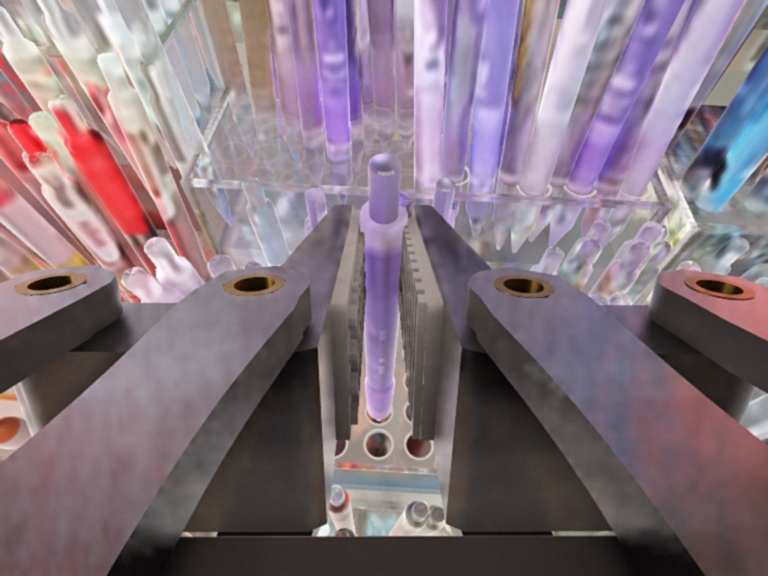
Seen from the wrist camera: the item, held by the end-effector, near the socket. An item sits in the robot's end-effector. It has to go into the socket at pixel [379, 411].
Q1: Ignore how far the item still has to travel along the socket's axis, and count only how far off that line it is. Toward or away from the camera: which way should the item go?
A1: Away from the camera
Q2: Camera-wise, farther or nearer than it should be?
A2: Nearer
